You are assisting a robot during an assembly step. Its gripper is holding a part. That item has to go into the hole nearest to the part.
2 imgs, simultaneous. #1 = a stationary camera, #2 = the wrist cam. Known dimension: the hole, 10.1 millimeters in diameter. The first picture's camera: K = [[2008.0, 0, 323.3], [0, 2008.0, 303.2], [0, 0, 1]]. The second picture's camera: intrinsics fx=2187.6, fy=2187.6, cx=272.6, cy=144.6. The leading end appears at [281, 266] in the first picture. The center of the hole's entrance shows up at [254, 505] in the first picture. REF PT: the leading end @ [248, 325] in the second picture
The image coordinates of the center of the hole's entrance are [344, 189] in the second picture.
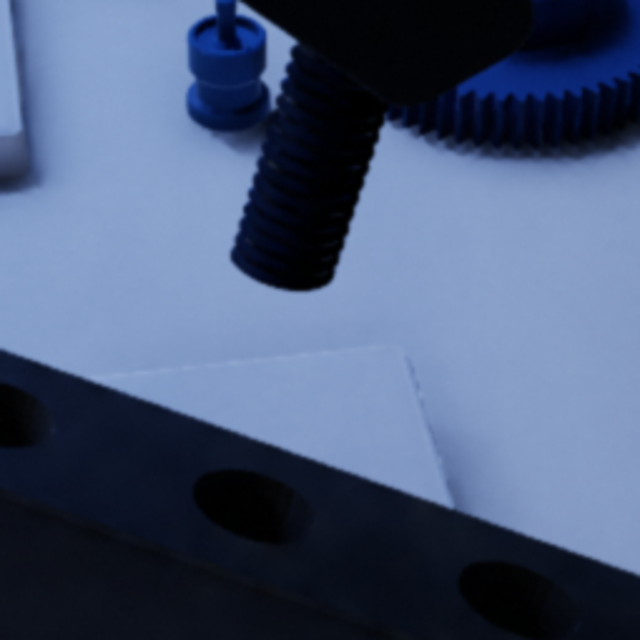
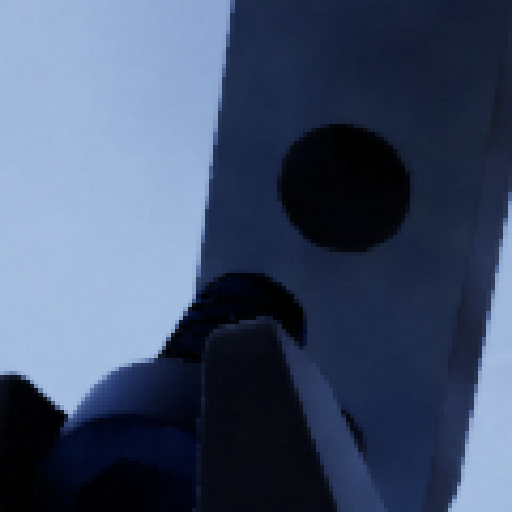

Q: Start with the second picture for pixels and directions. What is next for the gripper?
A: Tilt the part's tail end 3 degrees left, pivoting on its leading end. Move the part 2 mm right and 4 mm up in the image. Then push it straight in.
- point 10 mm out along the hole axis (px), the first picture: [290, 398]
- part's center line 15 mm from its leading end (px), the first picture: [337, 87]
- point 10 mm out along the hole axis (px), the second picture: [313, 231]
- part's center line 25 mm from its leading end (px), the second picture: [154, 491]
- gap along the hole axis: 19 mm
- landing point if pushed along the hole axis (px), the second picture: [314, 232]
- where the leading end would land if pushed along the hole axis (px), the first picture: [213, 479]
